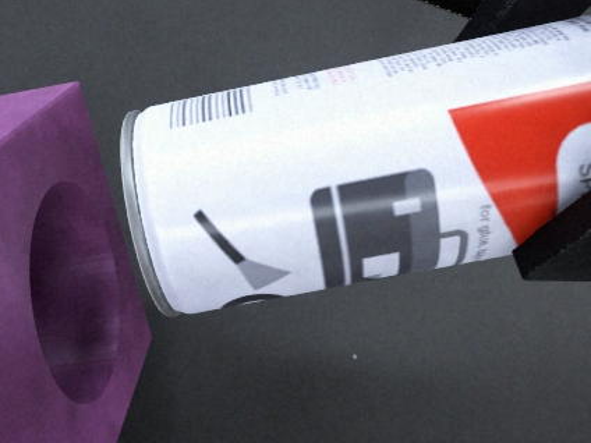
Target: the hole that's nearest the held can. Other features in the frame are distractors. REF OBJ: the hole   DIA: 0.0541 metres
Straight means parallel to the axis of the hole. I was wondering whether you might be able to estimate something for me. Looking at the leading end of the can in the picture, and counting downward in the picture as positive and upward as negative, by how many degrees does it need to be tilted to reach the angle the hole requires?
-2°
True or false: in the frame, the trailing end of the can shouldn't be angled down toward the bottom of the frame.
False
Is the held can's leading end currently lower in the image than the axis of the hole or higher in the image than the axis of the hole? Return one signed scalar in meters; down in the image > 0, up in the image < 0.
-0.0160
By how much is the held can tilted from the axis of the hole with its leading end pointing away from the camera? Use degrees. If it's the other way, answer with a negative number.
-4
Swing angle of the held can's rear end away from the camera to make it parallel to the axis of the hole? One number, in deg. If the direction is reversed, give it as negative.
-4
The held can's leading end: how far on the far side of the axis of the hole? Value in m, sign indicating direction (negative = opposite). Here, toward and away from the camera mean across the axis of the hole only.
0.0056
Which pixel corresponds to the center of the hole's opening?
(81, 289)
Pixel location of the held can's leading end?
(151, 213)
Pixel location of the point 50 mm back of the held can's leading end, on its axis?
(348, 174)
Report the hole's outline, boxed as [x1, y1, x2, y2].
[29, 181, 119, 403]
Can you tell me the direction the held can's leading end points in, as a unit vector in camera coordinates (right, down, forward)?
[-0.98, 0.19, 0.08]
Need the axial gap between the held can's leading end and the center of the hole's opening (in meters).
0.0186 m
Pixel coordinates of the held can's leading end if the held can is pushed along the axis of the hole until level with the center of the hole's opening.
(81, 224)
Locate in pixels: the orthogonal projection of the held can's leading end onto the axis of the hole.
(154, 278)
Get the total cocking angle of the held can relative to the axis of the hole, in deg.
5 degrees
